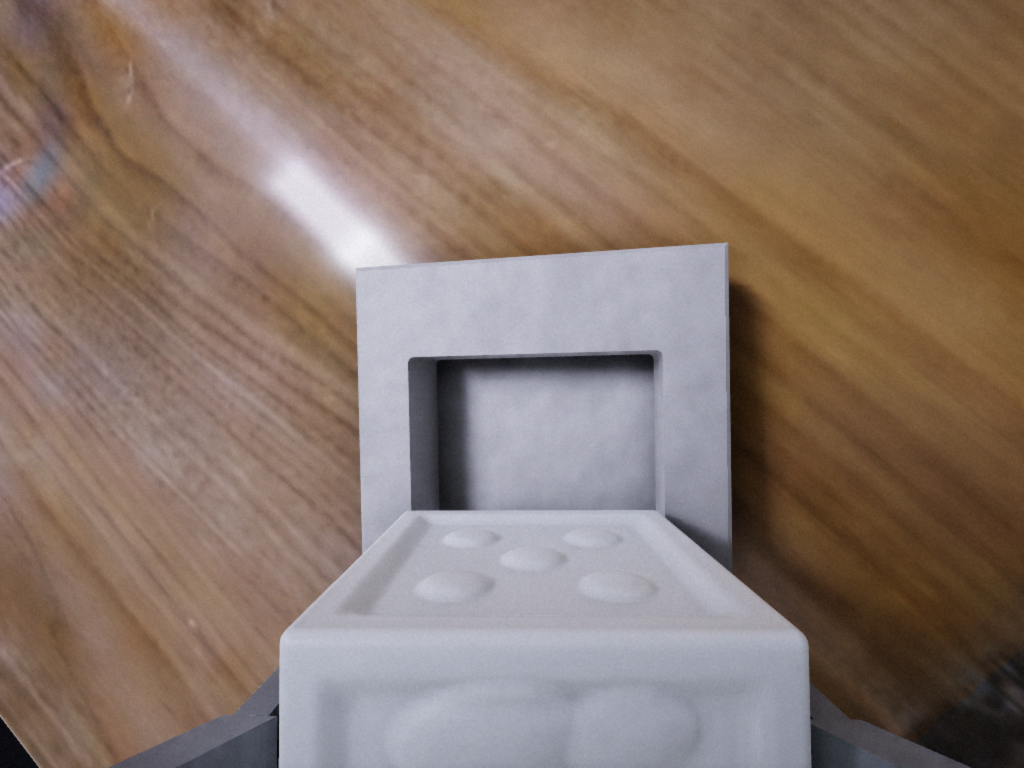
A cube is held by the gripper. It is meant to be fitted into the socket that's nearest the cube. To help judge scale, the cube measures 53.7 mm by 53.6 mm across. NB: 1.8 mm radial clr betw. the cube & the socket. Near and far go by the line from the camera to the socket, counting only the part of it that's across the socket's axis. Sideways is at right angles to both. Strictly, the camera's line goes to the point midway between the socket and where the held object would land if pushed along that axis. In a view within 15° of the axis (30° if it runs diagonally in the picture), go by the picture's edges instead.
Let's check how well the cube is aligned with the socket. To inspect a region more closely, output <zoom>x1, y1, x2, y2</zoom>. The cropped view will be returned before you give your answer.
<zoom>320, 160, 920, 760</zoom>
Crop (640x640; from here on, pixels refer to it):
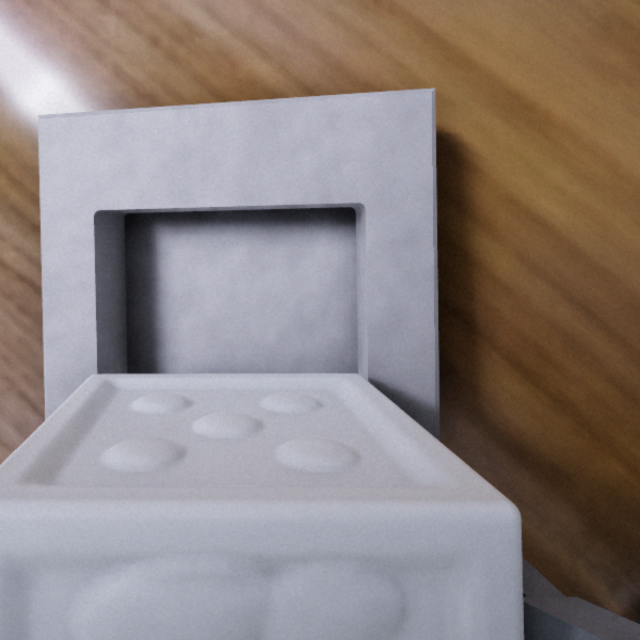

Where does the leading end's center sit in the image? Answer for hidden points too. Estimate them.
(225, 510)

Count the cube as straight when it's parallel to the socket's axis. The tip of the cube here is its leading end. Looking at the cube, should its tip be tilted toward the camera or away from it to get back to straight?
toward

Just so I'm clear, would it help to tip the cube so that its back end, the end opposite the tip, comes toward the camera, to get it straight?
No

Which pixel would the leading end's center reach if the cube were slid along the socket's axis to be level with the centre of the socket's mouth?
(231, 491)

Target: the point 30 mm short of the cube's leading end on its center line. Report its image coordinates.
(230, 620)

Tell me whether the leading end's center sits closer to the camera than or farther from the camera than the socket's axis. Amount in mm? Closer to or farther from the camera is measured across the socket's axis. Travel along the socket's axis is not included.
Farther, 29 mm

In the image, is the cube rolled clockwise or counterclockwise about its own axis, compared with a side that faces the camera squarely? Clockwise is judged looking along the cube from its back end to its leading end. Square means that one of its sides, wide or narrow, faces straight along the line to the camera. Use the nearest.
Clockwise

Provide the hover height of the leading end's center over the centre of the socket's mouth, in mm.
7 mm

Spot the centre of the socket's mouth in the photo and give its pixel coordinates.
(225, 343)

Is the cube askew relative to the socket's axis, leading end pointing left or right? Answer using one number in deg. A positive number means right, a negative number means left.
-8.2

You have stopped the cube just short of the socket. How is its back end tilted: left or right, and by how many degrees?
Right, 8.2°

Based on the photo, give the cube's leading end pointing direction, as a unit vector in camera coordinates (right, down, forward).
[0.02, 0.03, 1.00]

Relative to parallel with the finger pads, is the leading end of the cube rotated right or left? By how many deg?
Right, 0.1°

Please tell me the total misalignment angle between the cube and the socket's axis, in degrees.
10.2°
